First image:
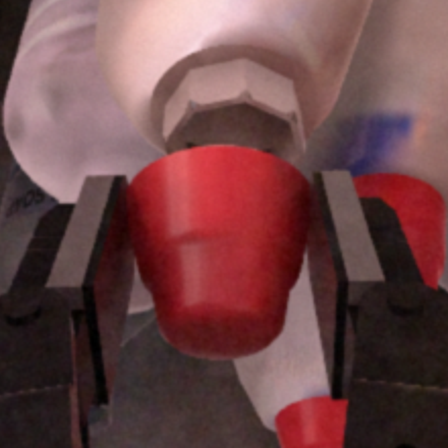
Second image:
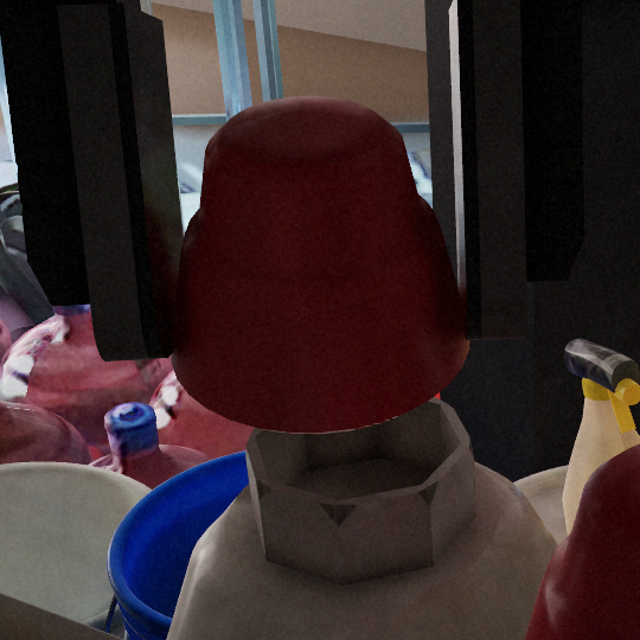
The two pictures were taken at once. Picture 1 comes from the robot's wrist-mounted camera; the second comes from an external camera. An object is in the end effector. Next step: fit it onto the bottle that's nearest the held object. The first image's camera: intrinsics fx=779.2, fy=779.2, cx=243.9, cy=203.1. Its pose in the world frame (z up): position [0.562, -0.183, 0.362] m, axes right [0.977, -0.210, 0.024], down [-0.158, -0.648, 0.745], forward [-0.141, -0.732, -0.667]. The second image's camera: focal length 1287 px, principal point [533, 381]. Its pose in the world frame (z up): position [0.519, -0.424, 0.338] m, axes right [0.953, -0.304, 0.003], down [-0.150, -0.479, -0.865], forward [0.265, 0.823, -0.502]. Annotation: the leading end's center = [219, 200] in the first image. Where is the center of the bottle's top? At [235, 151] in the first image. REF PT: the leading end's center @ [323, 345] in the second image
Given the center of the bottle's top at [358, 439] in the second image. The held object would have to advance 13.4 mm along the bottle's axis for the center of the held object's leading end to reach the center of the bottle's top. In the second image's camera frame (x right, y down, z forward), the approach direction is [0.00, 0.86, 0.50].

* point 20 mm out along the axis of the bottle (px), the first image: [237, 228]
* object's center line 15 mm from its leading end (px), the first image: [220, 270]
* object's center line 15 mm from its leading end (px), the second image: [313, 237]
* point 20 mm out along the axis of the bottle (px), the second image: [347, 295]
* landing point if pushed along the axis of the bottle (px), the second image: [331, 440]
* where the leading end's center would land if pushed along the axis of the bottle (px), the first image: [218, 150]
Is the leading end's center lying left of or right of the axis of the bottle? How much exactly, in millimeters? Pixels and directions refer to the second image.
3 mm left
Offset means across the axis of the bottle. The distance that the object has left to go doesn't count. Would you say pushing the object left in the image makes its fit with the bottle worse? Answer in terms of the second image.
Yes
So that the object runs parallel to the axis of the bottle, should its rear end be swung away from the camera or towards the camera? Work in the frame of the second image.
away
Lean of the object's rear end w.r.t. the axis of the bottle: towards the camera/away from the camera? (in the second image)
towards
